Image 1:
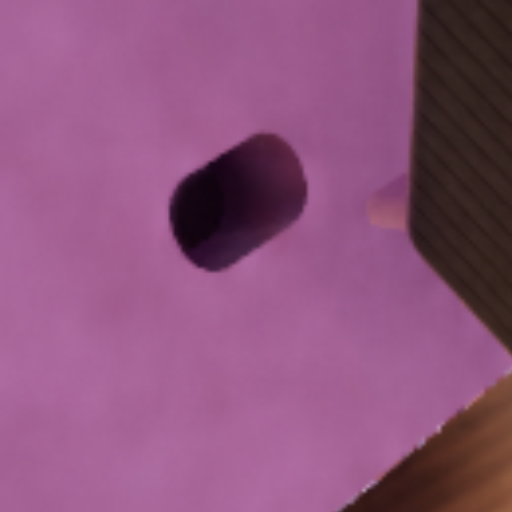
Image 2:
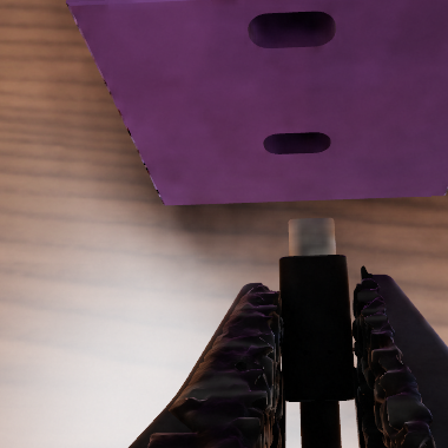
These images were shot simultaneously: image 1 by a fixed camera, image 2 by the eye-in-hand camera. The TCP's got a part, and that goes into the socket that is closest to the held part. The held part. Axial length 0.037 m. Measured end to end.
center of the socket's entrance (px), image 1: (240, 201)
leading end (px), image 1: (405, 187)
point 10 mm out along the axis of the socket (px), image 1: (325, 185)
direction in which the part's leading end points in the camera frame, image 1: [-0.66, -0.17, 0.73]
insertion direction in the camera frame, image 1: [-0.57, 0.06, 0.82]
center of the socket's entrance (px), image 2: (297, 143)
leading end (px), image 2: (311, 219)
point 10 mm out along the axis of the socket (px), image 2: (298, 189)
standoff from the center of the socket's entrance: 15.2 mm
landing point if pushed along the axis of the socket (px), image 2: (307, 148)
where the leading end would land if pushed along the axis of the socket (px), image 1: (269, 211)
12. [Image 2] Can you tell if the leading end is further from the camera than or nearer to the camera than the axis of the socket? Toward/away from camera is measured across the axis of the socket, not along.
further
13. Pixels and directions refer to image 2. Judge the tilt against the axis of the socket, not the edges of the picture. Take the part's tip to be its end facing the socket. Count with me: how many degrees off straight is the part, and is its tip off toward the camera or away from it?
15 degrees, toward the camera.
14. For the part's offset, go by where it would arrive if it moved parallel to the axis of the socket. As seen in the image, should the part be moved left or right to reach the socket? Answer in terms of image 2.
Left
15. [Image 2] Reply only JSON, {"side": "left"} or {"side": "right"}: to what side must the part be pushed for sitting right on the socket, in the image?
{"side": "left"}
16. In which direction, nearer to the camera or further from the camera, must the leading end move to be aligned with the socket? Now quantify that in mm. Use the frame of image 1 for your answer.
nearer, 2.5 mm
